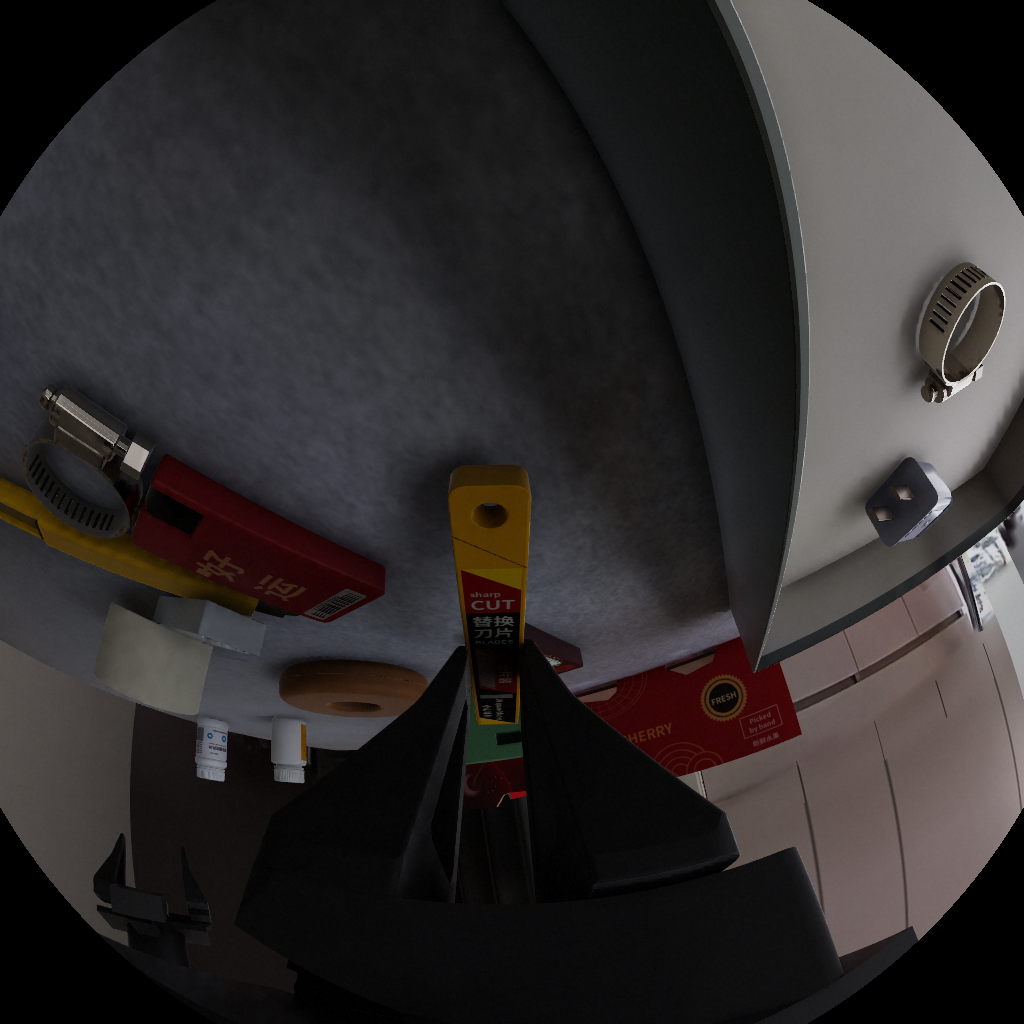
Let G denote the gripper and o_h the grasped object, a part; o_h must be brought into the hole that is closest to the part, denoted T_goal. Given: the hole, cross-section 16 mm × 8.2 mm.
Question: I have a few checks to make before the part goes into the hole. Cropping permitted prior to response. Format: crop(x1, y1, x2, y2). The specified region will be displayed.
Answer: crop(410, 630, 560, 780)
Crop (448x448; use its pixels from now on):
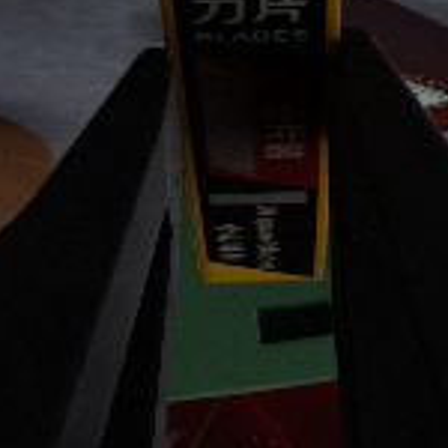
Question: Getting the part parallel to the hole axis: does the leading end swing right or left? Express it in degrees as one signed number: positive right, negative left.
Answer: 2
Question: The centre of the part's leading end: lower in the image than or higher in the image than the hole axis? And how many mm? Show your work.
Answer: Leading end at (261, 257), hole at (294, 321)
Gap along the axis ≈ 110.0 mm
Pushed straight in, it lands at (294, 324)
Its miss has a component of 3.1 px down in the image
Scale that way ≈ 4.54 px/mm
Offset = 3.1 / 4.54 = 0.7 mm
Answer: Lower, 0.7 mm
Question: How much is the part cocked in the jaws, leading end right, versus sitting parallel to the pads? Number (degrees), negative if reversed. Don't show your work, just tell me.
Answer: 1
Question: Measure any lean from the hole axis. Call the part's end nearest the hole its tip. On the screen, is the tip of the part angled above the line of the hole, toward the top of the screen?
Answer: No
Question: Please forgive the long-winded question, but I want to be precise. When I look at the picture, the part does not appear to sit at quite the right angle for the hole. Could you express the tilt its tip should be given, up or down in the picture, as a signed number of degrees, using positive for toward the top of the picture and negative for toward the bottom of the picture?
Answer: +15°
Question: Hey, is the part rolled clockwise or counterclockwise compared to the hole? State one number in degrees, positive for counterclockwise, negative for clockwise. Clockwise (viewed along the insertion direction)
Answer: -6
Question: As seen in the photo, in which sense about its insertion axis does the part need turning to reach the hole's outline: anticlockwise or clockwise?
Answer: anticlockwise
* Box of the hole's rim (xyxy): [253, 297, 335, 345]
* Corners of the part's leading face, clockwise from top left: (200, 233), (320, 230), (323, 281), (201, 284)
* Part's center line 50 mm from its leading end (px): (252, 46)
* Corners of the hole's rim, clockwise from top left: (253, 308), (329, 297), (335, 333), (259, 345)
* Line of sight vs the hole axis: 5 degrees
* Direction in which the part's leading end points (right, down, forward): [-0.01, 0.79, 0.62]
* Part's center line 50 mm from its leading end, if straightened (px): (225, 182)
